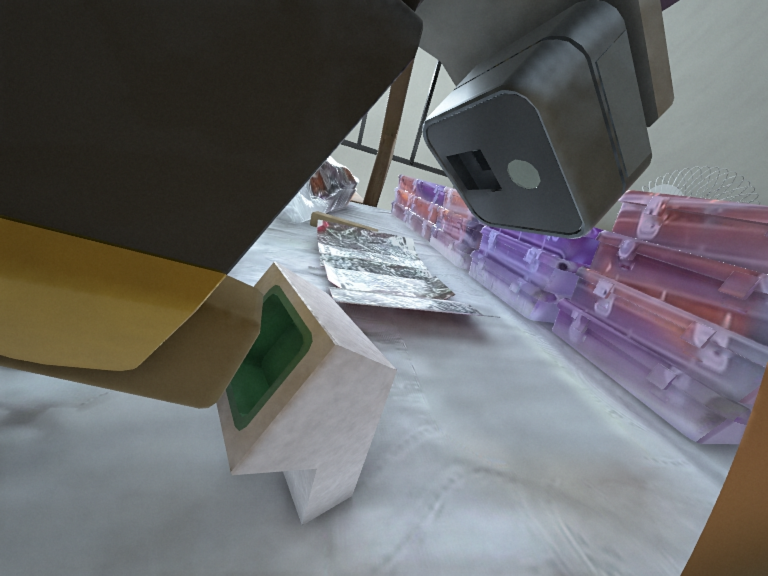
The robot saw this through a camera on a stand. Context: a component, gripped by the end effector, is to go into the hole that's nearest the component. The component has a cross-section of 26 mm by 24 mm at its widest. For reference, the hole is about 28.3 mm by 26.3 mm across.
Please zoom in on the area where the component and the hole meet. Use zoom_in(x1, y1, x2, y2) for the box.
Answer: zoom_in(140, 220, 430, 510)
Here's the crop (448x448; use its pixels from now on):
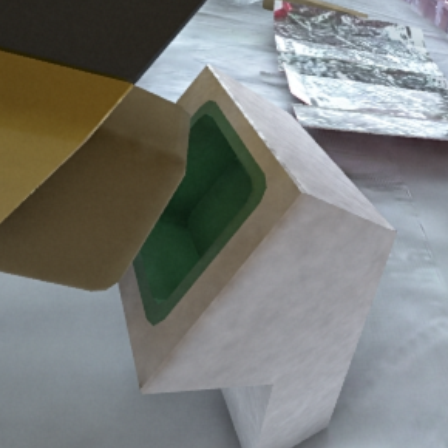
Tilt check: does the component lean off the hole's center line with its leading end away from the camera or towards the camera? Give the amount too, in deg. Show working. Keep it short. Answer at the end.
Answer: If it were straight, the component would be seen about 61° from end-on
It's seen about 81° from end-on
Its tail end leans 81 - 61 = 20° away from the camera, so its leading end points towards the camera
Final answer: 20° towards
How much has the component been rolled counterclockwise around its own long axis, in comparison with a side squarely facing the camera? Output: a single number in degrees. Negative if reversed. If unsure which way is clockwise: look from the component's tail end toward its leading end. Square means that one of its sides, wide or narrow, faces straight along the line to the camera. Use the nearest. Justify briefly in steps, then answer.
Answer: Across its leading end, its midline runs from (127, 247) to (194, 136)
Square to the camera, that would run from (126, 261) to (191, 130)
So it's rolled about 28° clockwise
Final answer: -28
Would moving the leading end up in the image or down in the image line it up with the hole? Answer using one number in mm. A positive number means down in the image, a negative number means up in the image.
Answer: -0.3
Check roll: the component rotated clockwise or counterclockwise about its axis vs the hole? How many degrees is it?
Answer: 0°
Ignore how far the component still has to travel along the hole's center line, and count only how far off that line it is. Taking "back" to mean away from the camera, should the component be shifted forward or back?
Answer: back
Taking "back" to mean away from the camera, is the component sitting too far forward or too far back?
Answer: too far forward
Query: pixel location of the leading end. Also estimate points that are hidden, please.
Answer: (160, 192)
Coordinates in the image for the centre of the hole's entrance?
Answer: (184, 197)
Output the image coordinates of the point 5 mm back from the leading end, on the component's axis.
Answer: (130, 181)
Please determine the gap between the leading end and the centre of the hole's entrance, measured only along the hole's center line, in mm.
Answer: 7.0
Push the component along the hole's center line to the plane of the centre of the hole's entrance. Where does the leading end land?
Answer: (194, 203)
